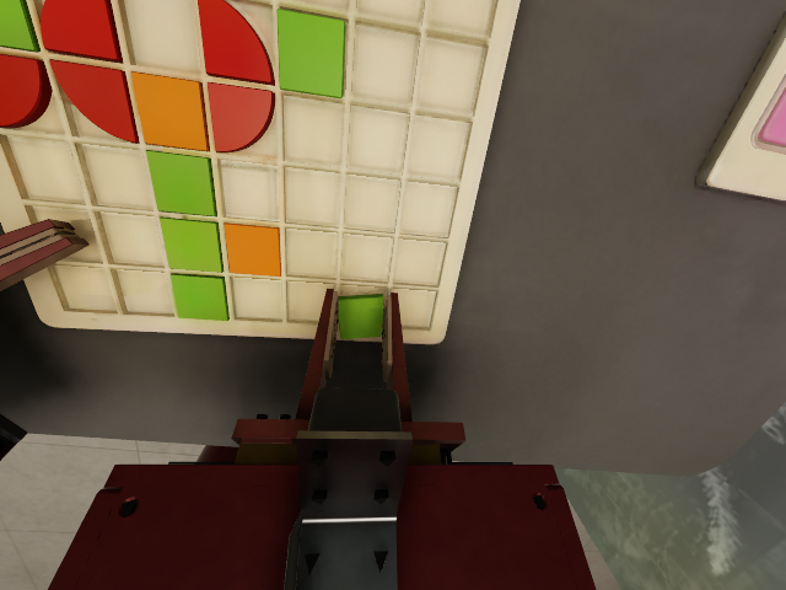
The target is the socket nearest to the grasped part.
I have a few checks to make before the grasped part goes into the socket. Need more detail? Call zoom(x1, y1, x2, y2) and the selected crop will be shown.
zoom(310, 250, 440, 380)
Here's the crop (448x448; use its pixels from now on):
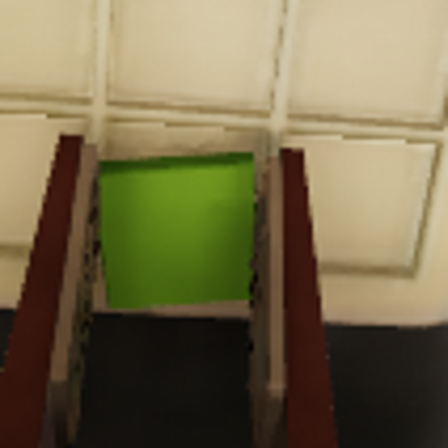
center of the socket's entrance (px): (181, 197)
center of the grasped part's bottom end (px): (179, 226)
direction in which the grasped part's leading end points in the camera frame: [-0.07, -0.43, 0.90]
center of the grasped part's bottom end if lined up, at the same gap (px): (181, 199)
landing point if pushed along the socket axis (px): (179, 224)
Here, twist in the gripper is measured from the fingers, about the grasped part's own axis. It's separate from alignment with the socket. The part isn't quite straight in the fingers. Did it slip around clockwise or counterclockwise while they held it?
It slipped around counterclockwise, 8 degrees.
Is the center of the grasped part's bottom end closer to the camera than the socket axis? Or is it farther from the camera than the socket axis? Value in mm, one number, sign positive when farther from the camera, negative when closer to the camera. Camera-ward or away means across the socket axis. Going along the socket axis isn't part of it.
5
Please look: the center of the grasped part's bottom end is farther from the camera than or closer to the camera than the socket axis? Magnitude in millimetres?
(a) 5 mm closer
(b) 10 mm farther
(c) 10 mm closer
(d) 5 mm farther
d
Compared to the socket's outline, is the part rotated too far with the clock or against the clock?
against
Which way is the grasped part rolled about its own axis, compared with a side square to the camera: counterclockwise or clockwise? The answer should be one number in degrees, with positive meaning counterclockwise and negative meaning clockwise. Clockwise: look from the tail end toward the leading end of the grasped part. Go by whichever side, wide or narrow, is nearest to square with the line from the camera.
7
